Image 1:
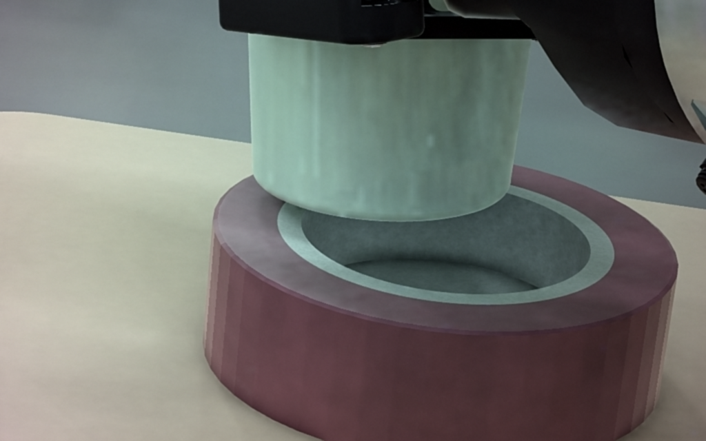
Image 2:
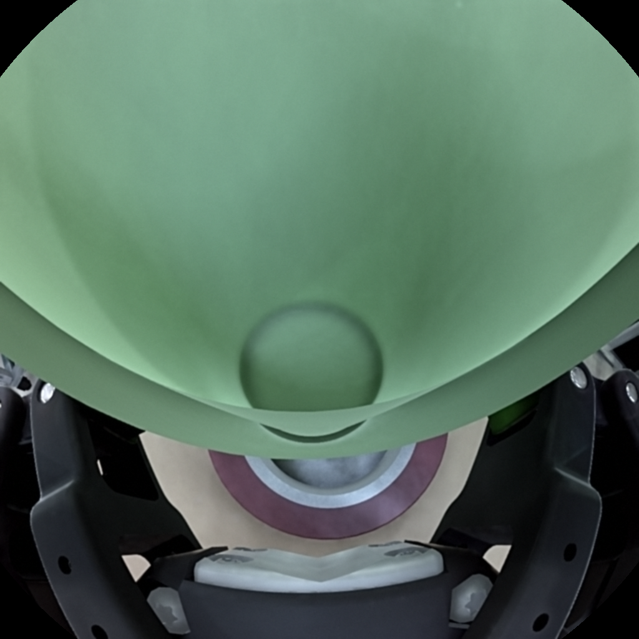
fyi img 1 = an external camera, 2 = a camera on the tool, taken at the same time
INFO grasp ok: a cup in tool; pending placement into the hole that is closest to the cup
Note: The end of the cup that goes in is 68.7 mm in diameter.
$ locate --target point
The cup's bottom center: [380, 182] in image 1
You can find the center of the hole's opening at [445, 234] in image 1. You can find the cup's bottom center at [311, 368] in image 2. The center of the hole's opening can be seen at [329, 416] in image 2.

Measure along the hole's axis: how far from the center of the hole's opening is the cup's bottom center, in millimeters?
7 mm
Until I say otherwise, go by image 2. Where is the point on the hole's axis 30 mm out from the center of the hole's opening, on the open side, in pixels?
[334, 408]
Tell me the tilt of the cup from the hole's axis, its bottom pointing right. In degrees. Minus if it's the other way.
+1
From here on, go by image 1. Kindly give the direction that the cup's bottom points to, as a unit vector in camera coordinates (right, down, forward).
[-0.05, 0.94, 0.32]
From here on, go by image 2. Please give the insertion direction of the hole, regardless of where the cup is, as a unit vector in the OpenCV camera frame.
[-0.03, 0.42, 0.91]
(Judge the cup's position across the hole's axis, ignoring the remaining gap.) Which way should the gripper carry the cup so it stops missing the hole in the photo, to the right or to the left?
It should carry it to the right.
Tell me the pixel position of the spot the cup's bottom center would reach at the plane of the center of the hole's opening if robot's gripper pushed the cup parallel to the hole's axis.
[311, 372]
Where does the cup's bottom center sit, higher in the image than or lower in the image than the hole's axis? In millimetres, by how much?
Higher, 20 mm
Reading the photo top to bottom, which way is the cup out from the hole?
Toward the top
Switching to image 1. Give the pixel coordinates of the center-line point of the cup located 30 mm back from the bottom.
[387, 69]
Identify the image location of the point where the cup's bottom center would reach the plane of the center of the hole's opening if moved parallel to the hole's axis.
[378, 207]
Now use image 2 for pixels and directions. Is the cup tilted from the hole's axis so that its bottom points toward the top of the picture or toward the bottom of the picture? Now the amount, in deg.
Down, 4 degrees
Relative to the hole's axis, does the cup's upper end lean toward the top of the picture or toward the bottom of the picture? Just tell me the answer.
Up
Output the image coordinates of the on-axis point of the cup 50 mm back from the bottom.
[309, 310]
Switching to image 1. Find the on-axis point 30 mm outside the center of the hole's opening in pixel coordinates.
[458, 122]
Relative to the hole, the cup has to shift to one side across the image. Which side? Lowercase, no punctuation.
right
